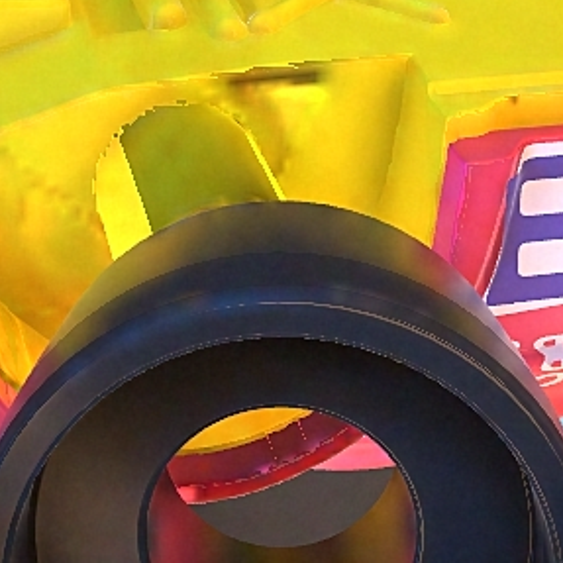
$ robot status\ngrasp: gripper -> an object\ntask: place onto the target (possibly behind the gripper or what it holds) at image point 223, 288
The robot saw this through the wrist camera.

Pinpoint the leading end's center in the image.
(280, 434)
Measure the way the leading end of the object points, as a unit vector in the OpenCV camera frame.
[0.01, -0.14, 0.99]
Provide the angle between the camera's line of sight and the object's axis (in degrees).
29°
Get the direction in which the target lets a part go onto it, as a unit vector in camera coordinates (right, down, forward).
[-0.25, -0.31, 0.92]
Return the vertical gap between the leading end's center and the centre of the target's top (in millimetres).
20 mm
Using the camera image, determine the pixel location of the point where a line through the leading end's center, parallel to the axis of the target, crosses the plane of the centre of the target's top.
(227, 305)
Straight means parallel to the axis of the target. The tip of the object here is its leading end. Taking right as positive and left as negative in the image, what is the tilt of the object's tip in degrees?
11°
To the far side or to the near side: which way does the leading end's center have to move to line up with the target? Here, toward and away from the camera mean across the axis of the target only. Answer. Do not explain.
Near side
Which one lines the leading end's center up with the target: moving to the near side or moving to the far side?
Near side
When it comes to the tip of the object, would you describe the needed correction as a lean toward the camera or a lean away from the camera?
Toward
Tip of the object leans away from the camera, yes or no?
Yes
